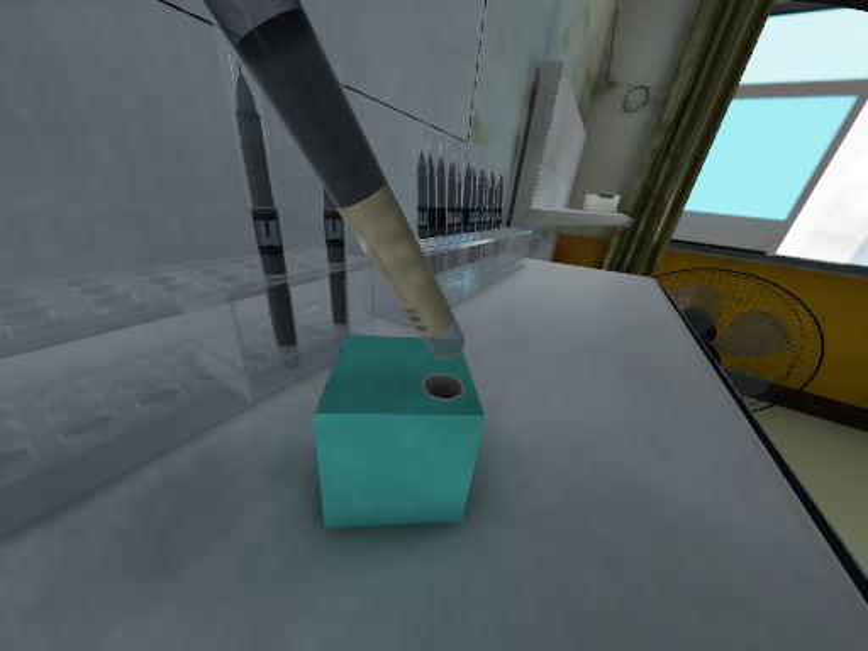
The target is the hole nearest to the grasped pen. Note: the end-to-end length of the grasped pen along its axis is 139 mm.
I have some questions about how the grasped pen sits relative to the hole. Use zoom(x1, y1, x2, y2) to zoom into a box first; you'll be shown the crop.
zoom(360, 200, 580, 420)
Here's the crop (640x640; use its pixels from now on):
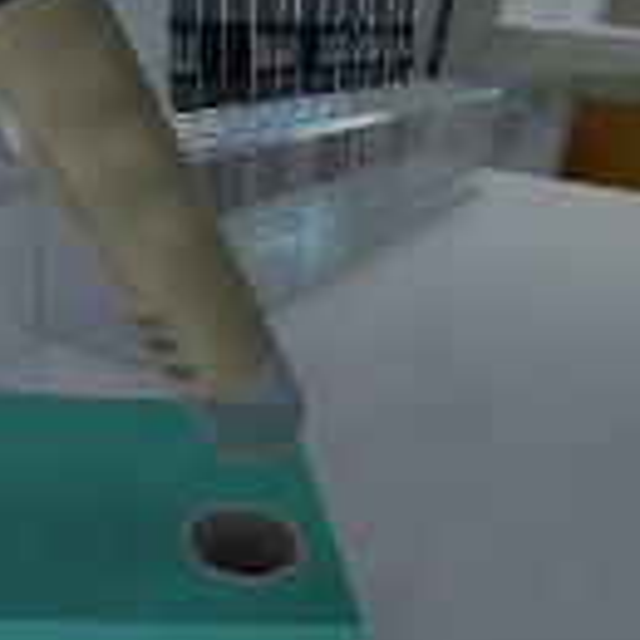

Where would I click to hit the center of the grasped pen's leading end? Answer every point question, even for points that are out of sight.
(263, 430)

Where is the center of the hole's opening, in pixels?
(244, 539)

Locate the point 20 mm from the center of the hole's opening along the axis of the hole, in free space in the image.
(270, 353)

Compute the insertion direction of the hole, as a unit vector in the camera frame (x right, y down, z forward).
[-0.10, 0.90, 0.43]

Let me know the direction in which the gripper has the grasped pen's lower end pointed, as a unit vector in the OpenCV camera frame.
[0.38, 0.66, 0.65]

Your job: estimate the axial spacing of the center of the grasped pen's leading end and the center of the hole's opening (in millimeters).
12.0 mm

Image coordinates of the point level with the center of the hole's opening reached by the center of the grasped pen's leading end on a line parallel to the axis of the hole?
(248, 536)

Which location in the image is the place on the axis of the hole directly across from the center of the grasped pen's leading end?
(258, 433)

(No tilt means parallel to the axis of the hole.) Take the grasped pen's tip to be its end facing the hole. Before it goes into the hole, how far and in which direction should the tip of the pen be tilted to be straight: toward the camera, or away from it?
23° toward the camera

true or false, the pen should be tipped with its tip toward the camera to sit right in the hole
true

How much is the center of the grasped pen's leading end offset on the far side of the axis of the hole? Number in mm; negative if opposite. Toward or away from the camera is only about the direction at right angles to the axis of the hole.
0.6

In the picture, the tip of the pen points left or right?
right
